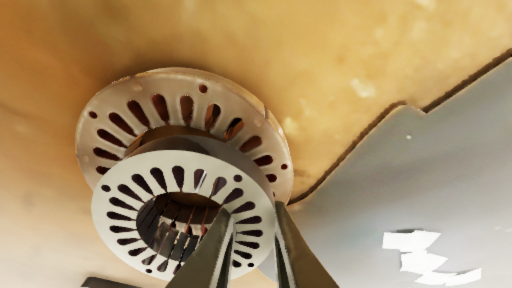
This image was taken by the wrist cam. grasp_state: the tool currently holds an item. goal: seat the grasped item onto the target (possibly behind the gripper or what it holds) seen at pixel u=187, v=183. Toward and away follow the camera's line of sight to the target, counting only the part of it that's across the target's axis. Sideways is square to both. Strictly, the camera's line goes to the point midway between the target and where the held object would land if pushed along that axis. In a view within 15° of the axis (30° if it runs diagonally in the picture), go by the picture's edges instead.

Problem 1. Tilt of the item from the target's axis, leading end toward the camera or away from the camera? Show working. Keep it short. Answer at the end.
Leading end at (197, 205)
10 mm back along its center line: (191, 219)
If it were straight, that would be at (191, 220)
The difference has a component of 1.0 px toward the camera
At about 1.27 px/mm, that's 1.0 / 1.27 = 0.8 mm
Its rear end leans asin(0.8 / 10) = 5° that way, so its leading end points away from the camera
So: away
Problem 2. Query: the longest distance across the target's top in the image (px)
226 px
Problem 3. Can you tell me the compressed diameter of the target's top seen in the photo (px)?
166 px
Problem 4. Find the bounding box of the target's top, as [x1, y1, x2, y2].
[74, 72, 293, 246]
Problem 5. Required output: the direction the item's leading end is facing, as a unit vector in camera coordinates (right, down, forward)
[0.00, -0.42, 0.91]
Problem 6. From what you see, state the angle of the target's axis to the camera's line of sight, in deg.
45°
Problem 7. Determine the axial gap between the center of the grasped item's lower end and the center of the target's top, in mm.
12.7 mm
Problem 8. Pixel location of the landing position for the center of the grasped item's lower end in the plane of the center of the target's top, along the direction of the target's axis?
(203, 190)
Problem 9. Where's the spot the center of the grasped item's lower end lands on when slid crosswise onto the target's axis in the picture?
(179, 198)
